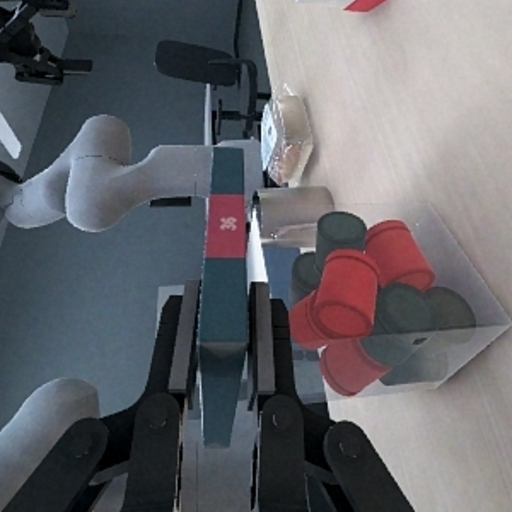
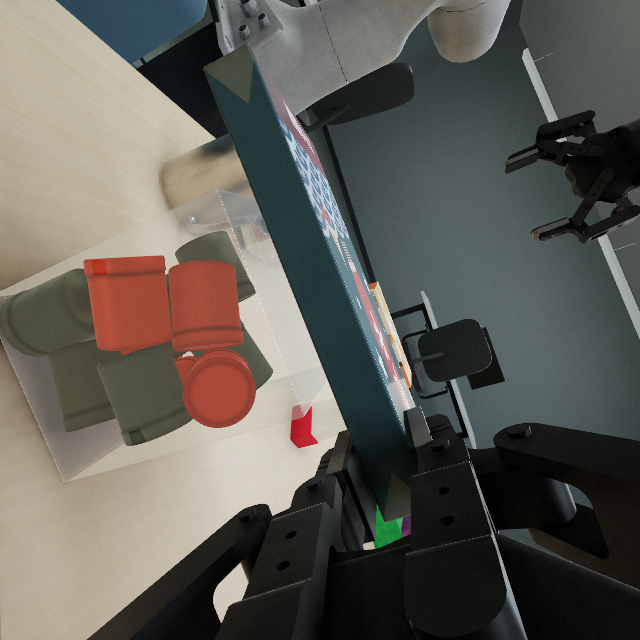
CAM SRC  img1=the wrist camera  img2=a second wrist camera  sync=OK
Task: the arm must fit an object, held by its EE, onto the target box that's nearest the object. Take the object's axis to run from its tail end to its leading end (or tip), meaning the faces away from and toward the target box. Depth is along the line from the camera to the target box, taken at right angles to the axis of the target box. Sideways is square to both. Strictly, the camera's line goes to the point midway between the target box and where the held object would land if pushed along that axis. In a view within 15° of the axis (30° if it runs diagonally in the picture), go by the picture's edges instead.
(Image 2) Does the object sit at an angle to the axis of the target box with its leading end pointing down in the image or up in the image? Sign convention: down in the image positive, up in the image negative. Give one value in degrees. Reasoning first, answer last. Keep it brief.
Leading end at (322, 294)
10 mm back along its center line: (344, 285)
If it were straight, that would be at (344, 286)
The difference has a component of 0.8 px up in the image
At about 2.45 px/mm, that's 0.8 / 2.45 = 0.3 mm
Its tail end leans asin(0.3 / 10) = 2° that way, so its leading end points down in the image
=> 2
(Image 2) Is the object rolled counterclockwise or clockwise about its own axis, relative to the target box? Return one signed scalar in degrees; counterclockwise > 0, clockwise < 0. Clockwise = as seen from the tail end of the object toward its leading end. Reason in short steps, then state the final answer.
Across its leading end, its midline runs from (254, 123) to (386, 457)
Matched to the target box, that would run from (253, 121) to (386, 455)
So it's rolled about 2° clockwise
=> -2
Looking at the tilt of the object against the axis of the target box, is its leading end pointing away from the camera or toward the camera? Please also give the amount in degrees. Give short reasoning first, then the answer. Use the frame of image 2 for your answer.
If it were straight, the object would be seen about 75° from end-on
It's seen about 80° from end-on
Its tail end leans 80 - 75 = 5° away from the camera, so its leading end points toward the camera
=> Toward, 5°
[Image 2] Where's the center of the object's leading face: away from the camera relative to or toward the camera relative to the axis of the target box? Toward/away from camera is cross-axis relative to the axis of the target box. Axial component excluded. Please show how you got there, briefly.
Image 2: leading end at (322, 294), target box at (296, 292)
Image 1: leading end at (236, 307), target box at (254, 305)
Let g be the gap along the axis, d the offset away from image 2's camera, and s the offset downward in image 2
s ≈ 4.6 mm
In image 2 it looks 9.9 mm out along the axis: 0.95 g + 0.31 d = 9.9
In image 1 it looks 0.5 mm across the axis (down is positive): -0.89 d - 0.46 s = 0.5
Solving: g = 11.4 mm, d = -2.9 mm
=> Toward
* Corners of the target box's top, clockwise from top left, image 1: (254, 203), (279, 344), (255, 411), (240, 284)
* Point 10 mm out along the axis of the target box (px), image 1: (237, 306)
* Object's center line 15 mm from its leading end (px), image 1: (208, 307)
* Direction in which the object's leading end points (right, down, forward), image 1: [0.99, 0.04, 0.09]
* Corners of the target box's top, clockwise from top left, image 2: (215, 185), (290, 206), (346, 357), (304, 419)
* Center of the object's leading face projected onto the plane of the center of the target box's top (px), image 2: (297, 303)
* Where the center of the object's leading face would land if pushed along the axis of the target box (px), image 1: (256, 306)
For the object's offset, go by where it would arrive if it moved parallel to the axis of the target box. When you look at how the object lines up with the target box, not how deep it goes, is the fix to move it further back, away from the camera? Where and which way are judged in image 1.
Yes
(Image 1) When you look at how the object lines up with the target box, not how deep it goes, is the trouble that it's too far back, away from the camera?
No
